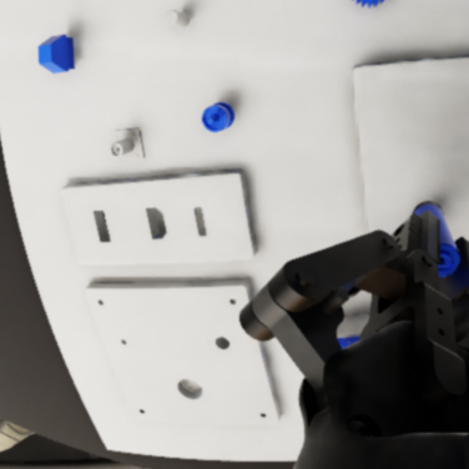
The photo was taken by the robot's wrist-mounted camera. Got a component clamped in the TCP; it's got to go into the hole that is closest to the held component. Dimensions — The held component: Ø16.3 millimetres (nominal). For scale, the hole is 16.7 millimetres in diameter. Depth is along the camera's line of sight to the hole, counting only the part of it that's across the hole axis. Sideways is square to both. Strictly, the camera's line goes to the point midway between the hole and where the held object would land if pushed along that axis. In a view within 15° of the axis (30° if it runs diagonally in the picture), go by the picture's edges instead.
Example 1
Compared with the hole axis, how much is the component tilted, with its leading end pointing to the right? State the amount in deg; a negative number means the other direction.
4
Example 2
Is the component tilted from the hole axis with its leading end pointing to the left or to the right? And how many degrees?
right, 4°
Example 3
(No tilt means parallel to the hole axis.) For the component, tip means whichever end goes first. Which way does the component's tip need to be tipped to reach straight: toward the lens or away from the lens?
Away from the lens, by 2°.
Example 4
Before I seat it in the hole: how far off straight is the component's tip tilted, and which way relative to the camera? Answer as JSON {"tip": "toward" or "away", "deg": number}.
{"tip": "toward", "deg": 2}
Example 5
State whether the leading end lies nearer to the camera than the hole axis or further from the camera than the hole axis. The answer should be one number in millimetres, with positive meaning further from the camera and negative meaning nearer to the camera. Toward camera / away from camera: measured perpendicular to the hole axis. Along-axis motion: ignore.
0
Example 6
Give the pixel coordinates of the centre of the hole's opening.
x=427, y=216
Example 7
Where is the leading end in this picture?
x=427, y=218
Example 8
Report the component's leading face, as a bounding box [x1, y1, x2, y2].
[412, 203, 443, 232]
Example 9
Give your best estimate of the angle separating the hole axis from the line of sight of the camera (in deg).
21°
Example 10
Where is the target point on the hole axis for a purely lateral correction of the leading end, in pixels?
x=428, y=217
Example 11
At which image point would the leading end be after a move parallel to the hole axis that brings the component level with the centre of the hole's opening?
x=427, y=217
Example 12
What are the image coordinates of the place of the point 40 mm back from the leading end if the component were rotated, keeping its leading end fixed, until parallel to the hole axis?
x=443, y=247
